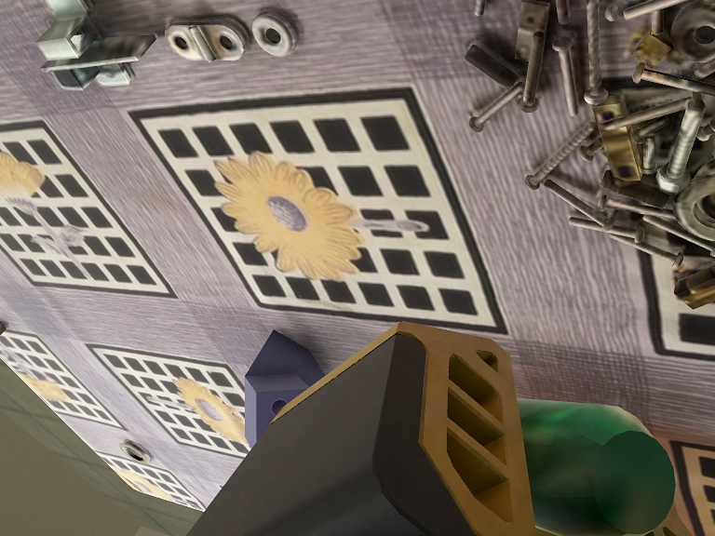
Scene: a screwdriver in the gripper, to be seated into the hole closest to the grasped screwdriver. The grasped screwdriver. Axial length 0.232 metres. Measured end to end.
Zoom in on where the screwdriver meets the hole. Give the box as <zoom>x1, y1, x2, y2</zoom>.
<zoom>220, 350, 320, 450</zoom>
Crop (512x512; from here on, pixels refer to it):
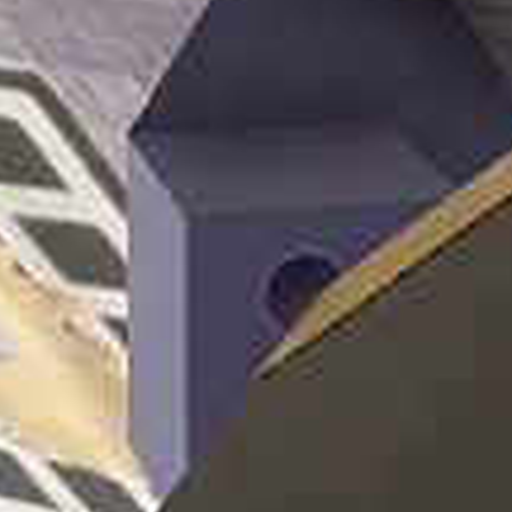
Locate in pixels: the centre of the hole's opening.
(306, 294)
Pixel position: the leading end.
(331, 299)
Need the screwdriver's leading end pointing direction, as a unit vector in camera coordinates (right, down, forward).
[-0.33, 0.13, 0.94]
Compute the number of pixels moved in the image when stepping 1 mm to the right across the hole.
11.1
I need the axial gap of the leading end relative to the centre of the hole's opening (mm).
16.7
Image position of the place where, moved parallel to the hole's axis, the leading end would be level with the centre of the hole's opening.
(294, 252)
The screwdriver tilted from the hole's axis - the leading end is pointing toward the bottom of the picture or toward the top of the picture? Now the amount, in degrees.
Can't tell exactly from this view: somewhere between 32° up and 17° down. I'd look again from closer, or from another side.
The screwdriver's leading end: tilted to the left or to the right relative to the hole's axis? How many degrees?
Can't tell exactly from this view: somewhere between 27° left and 21° right. I'd look again from closer, or from another side.
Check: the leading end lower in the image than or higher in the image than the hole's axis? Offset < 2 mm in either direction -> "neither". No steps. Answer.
higher
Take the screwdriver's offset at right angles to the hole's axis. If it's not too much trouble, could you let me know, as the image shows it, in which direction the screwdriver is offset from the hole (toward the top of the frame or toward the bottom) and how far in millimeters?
Toward the top of the frame, 3.9 mm
